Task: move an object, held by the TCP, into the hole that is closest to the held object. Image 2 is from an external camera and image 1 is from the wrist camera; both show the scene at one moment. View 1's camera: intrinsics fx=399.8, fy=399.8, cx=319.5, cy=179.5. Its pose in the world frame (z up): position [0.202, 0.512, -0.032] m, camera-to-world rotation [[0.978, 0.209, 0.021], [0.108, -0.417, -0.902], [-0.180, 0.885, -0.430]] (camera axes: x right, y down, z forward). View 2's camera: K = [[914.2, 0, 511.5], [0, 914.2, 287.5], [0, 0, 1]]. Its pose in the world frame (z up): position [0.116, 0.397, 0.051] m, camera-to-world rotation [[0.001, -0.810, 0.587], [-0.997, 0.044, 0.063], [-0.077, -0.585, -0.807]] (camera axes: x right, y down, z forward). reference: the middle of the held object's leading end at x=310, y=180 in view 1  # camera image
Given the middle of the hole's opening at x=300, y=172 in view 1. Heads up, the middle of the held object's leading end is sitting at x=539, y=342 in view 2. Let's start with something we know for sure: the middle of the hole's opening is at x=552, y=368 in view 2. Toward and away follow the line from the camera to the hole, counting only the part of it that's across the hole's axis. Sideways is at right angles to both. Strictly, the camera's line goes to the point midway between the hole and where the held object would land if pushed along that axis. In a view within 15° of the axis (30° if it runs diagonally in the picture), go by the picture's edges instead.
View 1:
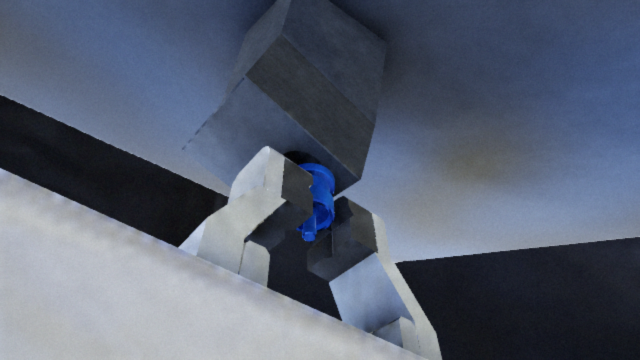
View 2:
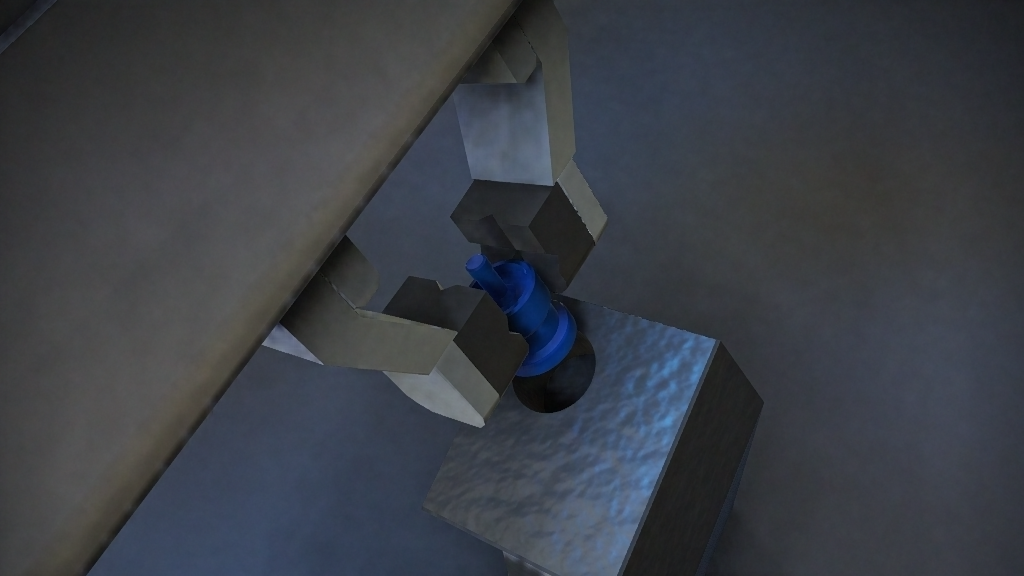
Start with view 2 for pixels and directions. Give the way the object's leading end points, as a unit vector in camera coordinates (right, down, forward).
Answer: [0.47, 0.61, 0.63]
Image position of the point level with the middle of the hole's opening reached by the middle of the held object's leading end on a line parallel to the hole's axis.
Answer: x=547, y=349
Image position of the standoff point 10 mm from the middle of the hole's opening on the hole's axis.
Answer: x=528, y=347
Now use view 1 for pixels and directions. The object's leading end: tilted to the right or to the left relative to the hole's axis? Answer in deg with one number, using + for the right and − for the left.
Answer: -14
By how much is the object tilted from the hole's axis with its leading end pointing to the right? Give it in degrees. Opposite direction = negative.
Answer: -14
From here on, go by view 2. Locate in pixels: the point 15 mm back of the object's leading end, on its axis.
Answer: x=498, y=290
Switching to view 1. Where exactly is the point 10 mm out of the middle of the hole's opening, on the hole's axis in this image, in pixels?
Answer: x=291, y=193
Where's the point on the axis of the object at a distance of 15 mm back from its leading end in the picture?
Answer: x=309, y=217
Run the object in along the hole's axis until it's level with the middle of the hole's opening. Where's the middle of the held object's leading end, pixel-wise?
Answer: x=313, y=174
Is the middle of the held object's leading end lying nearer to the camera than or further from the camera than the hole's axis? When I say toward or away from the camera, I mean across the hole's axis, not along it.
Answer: Nearer
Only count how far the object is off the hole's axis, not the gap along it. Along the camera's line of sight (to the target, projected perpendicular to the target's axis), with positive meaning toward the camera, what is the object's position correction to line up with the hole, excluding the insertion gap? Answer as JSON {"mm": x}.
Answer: {"mm": -1.3}
